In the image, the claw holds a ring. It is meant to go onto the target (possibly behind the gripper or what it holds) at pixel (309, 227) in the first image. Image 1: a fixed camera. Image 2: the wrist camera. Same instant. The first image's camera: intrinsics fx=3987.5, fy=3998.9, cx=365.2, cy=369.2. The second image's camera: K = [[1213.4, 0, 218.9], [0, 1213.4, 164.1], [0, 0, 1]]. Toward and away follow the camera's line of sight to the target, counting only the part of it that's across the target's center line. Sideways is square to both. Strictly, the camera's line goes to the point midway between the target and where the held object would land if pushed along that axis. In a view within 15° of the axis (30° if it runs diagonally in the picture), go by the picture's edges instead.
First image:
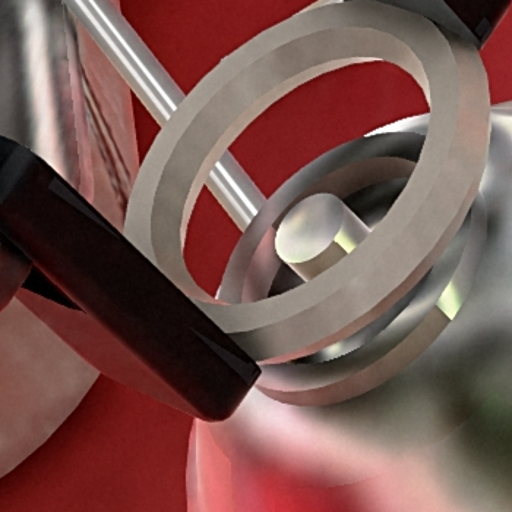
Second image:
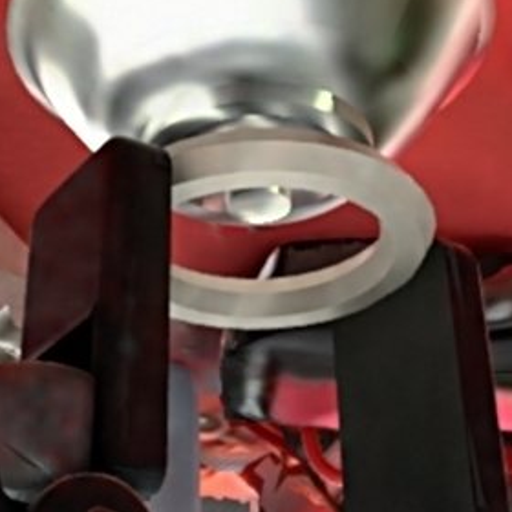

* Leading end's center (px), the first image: (319, 196)
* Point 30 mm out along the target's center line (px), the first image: (126, 50)
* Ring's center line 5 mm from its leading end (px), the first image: (291, 166)
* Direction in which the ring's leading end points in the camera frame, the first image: [0.54, 0.53, 0.66]
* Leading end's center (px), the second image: (260, 218)
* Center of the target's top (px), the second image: (258, 206)
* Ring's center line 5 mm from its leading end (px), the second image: (261, 254)
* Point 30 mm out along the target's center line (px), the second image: (269, 437)
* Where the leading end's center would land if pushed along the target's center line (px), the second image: (259, 191)
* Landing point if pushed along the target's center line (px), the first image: (342, 217)

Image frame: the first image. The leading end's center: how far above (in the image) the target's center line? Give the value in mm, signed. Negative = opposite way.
2.9

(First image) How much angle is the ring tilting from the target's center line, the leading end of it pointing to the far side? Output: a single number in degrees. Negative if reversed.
0

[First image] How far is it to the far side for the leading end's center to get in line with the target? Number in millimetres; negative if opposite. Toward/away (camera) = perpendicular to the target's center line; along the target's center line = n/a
2.6

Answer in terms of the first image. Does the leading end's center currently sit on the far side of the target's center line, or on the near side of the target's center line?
Near side
